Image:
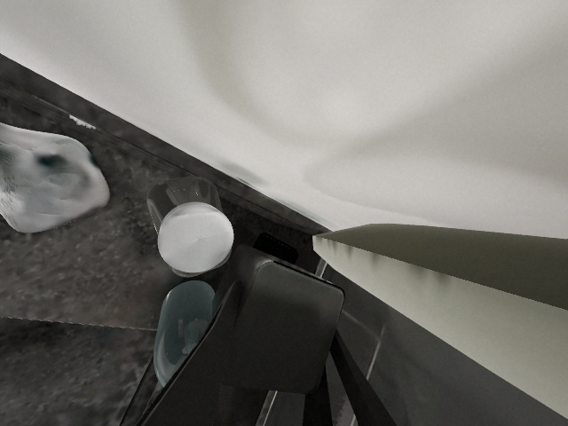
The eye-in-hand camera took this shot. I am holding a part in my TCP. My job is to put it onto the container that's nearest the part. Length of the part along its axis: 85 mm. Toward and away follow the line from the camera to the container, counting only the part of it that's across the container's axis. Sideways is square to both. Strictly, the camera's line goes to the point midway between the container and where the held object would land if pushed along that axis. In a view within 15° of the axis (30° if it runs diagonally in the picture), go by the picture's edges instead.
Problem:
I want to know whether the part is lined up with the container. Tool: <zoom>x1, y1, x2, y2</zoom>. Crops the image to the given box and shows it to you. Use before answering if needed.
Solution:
<zoom>140, 180, 360, 400</zoom>
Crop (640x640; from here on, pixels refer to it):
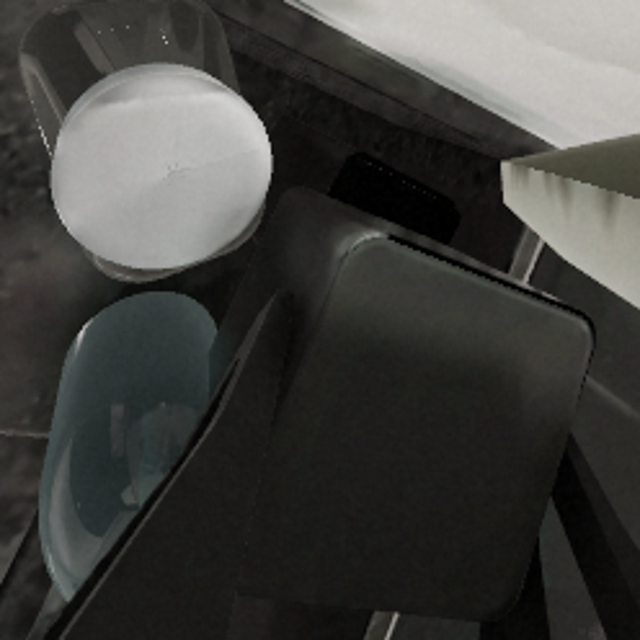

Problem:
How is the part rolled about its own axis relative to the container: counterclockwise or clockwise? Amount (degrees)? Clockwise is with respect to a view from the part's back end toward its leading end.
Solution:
Counterclockwise, 3°

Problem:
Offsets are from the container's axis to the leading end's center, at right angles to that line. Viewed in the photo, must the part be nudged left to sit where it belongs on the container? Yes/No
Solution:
No

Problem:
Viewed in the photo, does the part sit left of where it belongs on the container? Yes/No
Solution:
Yes

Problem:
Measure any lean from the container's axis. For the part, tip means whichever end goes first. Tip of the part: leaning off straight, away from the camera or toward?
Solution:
Away

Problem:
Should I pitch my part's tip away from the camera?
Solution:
No.
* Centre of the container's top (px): (385, 249)
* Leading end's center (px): (335, 302)
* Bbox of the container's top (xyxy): [292, 159, 464, 332]
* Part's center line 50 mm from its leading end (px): (382, 361)
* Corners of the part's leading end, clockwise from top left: (287, 179), (447, 245), (380, 420), (198, 373)
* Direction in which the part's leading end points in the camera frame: [-0.40, 0.06, 0.92]
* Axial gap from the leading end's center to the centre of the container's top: 30.5 mm
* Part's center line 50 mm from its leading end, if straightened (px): (399, 385)
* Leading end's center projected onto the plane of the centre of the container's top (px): (309, 268)
